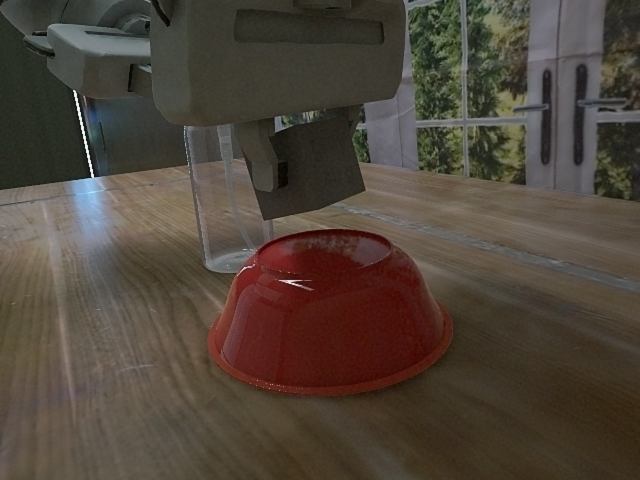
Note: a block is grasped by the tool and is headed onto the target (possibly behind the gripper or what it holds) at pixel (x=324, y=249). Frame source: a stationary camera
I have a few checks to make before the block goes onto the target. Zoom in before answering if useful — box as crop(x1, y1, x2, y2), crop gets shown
crop(200, 120, 430, 350)
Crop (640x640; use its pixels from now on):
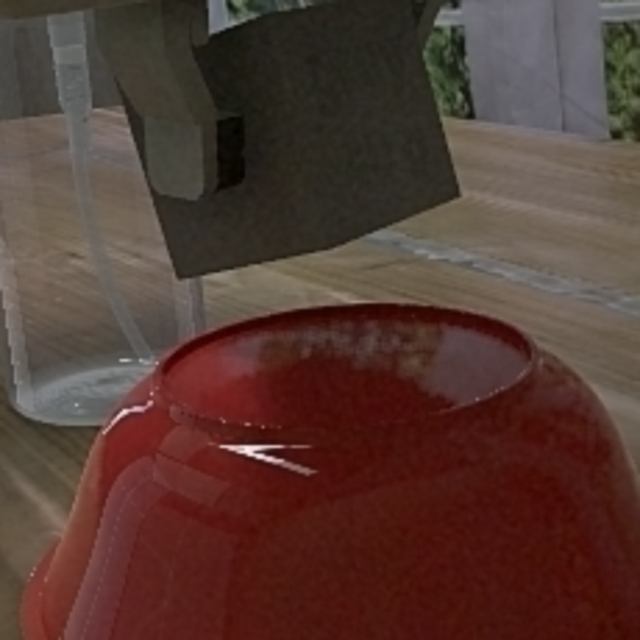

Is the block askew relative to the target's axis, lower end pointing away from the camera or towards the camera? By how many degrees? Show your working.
If it were straight, the block would be seen about 77° from end-on
It's seen about 85° from end-on
Its top leans 85 - 77 = 8° away from the camera, so its lower end points towards the camera
Answer: Towards, 8°

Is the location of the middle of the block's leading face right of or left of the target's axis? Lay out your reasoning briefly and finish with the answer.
Lower end at [320, 239], target at [345, 360]
Gap along the axis ≈ 23.0 mm
Pushed straight on, it lands at [326, 326]
Its miss has a component of 16.6 px left
Scale that way ≈ 4.07 px/mm
Offset = 16.6 / 4.07 = 4.1 mm
Answer: Left

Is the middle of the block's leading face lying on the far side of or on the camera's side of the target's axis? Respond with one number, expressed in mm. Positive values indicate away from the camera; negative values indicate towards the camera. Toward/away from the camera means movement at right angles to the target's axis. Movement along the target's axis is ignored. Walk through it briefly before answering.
Lower end at [320, 239], target at [345, 360]
Gap along the axis ≈ 23.0 mm
Pushed straight on, it lands at [326, 326]
Its miss has a component of 35.7 px away from the camera
Scale that way ≈ 1.23 px/mm
Offset = 35.7 / 1.23 = 29.0 mm
Answer: 29.0

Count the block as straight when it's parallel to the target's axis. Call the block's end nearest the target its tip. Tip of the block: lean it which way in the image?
Left

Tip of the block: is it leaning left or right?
Right.

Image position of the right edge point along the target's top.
[493, 350]

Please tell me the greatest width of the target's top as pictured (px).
295 px

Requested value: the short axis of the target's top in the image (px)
94 px

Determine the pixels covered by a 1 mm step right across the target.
4.2

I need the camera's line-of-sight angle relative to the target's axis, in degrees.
72°

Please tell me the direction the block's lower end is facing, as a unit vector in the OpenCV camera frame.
[0.28, 0.95, 0.15]

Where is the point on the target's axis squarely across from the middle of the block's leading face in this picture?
[339, 266]
